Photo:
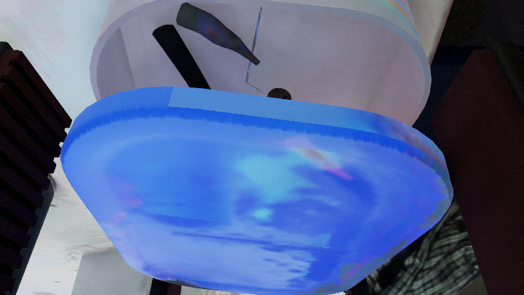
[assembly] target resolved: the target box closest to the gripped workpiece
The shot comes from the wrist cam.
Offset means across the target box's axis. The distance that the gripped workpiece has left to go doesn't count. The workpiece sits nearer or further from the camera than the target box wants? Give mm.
Further, 8.4 mm.
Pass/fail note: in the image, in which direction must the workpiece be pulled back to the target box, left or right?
Right
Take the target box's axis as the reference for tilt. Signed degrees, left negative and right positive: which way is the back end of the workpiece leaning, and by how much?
-5°
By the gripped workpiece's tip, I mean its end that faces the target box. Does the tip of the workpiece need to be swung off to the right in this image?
No.
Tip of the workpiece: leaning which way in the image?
Right
